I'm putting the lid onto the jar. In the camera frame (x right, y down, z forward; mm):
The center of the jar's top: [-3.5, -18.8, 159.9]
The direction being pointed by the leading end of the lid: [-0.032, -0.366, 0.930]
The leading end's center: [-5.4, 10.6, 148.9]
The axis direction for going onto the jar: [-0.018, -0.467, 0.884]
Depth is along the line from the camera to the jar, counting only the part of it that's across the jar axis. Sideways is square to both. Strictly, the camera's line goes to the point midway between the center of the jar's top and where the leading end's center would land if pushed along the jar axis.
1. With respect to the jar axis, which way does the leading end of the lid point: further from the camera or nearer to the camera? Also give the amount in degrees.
further, 6 deg
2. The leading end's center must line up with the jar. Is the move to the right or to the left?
right
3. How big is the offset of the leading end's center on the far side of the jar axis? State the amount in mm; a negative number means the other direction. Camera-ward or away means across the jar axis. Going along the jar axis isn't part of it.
20.9
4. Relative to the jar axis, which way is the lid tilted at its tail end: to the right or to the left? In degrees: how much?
right, 1 deg
